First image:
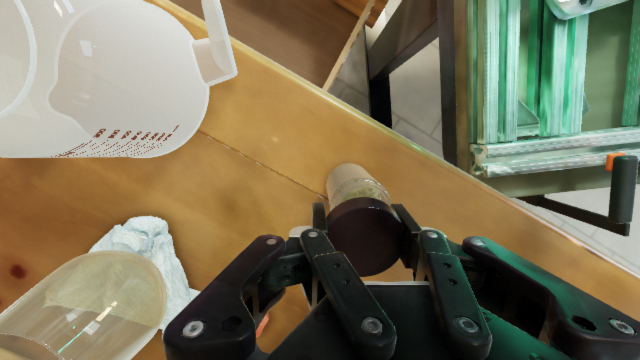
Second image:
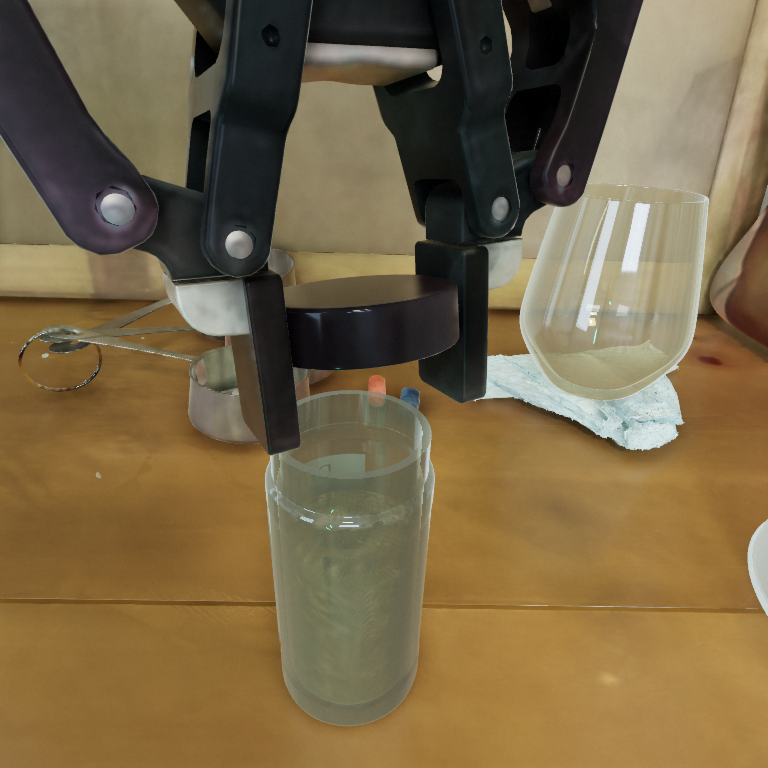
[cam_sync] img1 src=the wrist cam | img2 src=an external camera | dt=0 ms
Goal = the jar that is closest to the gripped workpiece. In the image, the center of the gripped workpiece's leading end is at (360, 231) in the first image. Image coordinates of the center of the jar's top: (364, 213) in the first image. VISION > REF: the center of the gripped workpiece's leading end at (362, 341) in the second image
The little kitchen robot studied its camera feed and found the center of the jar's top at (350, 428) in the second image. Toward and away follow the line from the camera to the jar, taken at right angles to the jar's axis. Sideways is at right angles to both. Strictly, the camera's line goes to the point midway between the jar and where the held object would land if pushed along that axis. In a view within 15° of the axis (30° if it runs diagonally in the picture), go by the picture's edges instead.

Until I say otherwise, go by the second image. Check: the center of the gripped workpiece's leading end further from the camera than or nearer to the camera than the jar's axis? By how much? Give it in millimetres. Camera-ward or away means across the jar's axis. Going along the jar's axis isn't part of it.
further, 6 mm
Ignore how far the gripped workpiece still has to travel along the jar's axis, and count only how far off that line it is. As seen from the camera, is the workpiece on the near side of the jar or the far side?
far
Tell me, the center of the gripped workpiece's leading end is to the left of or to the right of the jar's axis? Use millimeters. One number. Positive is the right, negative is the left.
+3
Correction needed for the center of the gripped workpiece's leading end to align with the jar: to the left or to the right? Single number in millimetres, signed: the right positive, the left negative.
-3
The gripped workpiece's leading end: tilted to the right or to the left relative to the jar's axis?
right
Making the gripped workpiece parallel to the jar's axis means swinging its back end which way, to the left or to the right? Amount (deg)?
right, 5.5°
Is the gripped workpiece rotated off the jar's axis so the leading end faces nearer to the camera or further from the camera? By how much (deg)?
nearer, 9.1°
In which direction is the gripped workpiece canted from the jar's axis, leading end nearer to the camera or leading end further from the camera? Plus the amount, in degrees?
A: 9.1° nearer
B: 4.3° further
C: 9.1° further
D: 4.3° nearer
A
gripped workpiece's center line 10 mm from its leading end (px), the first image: (363, 242)
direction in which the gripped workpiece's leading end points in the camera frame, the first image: [-0.03, -0.37, 0.93]
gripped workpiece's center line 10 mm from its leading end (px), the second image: (359, 298)
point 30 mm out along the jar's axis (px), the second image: (350, 308)
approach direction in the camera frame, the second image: [-0.03, 0.88, 0.47]
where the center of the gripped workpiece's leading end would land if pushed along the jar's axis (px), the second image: (362, 415)
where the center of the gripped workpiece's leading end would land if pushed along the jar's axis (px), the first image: (355, 220)
